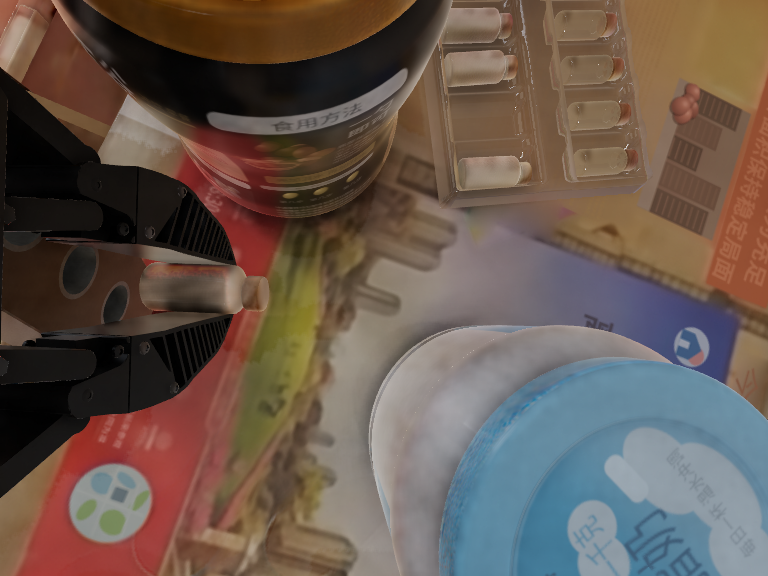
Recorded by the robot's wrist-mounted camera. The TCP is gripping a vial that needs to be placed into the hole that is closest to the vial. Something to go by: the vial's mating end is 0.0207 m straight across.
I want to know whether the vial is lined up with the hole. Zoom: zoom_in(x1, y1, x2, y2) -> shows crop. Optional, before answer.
zoom_in(40, 120, 340, 420)
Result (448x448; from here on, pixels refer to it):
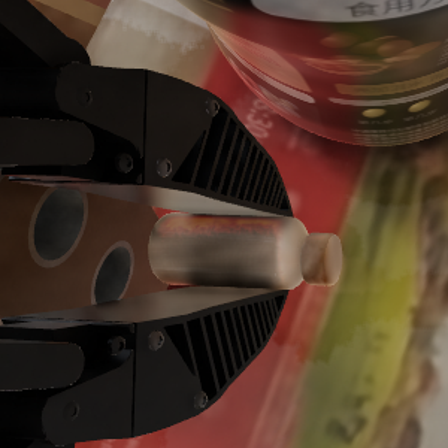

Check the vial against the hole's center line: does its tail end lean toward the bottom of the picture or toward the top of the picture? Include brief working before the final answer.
Leading end at (168, 248)
30 mm back along its center line: (269, 252)
If it were straight, that would be at (273, 272)
The difference has a component of 18.2 px toward the top of the picture
At about 3.5 px/mm, that's 18.2 / 3.5 = 5.2 mm
Its tail end leans asin(5.2 / 30) = 10° that way, so its leading end points toward the bottom of the picture
Answer: up

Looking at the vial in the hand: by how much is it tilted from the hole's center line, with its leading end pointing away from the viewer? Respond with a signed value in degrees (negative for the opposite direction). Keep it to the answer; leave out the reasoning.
12
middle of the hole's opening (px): (60, 223)
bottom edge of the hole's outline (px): (48, 260)
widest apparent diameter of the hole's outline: 78 px
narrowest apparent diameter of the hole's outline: 45 px
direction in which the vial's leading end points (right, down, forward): [-1.00, -0.04, 0.07]
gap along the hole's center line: 29.4 mm
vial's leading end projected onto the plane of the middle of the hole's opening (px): (60, 223)
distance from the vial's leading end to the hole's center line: 0.3 mm
